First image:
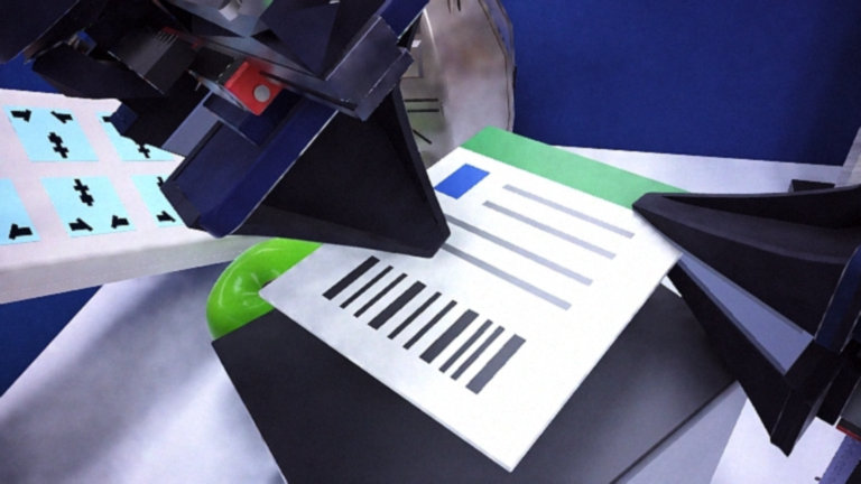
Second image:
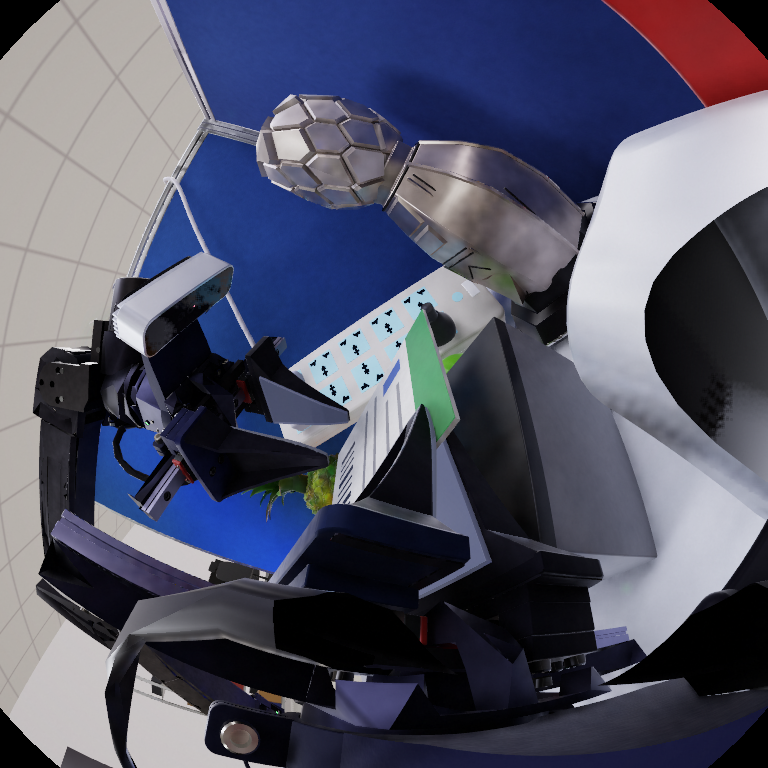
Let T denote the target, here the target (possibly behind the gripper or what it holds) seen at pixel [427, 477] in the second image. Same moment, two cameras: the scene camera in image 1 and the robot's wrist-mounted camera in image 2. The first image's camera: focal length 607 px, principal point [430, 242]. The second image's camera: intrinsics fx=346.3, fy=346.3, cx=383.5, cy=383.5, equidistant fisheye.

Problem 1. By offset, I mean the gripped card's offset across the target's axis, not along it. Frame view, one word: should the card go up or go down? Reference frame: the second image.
down
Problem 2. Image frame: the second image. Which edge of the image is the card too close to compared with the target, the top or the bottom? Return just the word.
top
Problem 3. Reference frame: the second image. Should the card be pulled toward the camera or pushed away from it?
pushed
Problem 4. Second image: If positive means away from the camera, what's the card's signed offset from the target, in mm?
-11 mm
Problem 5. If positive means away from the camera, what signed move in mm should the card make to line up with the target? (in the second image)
+11 mm
